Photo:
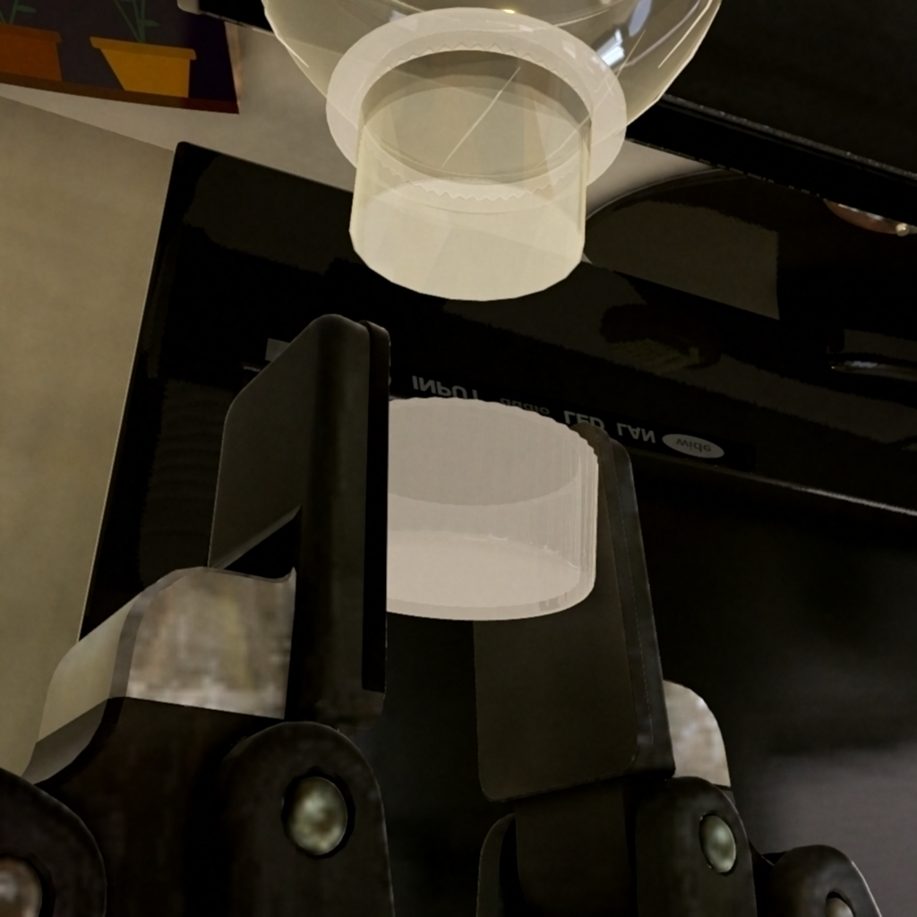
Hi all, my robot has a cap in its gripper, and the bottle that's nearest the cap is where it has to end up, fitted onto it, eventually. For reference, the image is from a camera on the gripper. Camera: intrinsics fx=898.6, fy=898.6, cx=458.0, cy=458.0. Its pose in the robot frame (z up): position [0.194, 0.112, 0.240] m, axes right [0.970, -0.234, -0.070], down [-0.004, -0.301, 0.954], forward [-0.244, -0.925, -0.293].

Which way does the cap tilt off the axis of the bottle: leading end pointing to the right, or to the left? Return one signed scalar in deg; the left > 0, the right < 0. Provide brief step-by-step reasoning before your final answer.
Leading end at (456, 461)
10 mm back along its center line: (449, 553)
If it were straight, that would be at (449, 556)
The difference has a component of 0.0 px to the left
At about 9.97 px/mm, that's 0.0 / 9.97 = 0.0 mm
Its tail end leans asin(0.0 / 10) = 0° that way
=> 0

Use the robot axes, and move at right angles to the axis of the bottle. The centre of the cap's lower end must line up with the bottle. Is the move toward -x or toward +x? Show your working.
Move to the right ≈ -0.6 mm, along [0.97, -0.26, 0.00]
Move further from the camera ≈ -7.5 mm, along [-0.26, -0.97, 0.00]
x: -0.6 × 0.97 + -7.5 × -0.26 = 1.4 mm
=> +x

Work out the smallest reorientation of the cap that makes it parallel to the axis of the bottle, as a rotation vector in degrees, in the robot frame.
[6, -2, 0]

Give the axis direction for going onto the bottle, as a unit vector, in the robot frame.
[0.00, 0.00, -1.00]

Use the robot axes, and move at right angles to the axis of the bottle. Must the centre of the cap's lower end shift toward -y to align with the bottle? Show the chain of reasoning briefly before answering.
Move to the right ≈ -0.6 mm, along [0.97, -0.26, 0.00]
Move further from the camera ≈ -7.5 mm, along [-0.26, -0.97, 0.00]
y: -0.6 × -0.26 + -7.5 × -0.97 = 7.4 mm
=> No

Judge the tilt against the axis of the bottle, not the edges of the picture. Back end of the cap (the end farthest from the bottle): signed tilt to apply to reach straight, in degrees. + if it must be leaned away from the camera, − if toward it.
7°

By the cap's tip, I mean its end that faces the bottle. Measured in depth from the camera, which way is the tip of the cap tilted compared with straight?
Away from the camera

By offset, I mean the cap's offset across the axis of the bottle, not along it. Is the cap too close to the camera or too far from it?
Too far

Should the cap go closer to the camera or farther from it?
Closer

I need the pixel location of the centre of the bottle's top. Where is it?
(466, 247)

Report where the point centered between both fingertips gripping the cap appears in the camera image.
(431, 416)

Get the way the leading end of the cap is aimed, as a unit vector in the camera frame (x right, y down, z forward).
[0.07, -0.91, 0.40]

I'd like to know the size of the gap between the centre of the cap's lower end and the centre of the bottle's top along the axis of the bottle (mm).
20.8 mm

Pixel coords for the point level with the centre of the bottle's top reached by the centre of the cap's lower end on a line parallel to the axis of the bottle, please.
(469, 282)

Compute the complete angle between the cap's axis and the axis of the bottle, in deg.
7 degrees
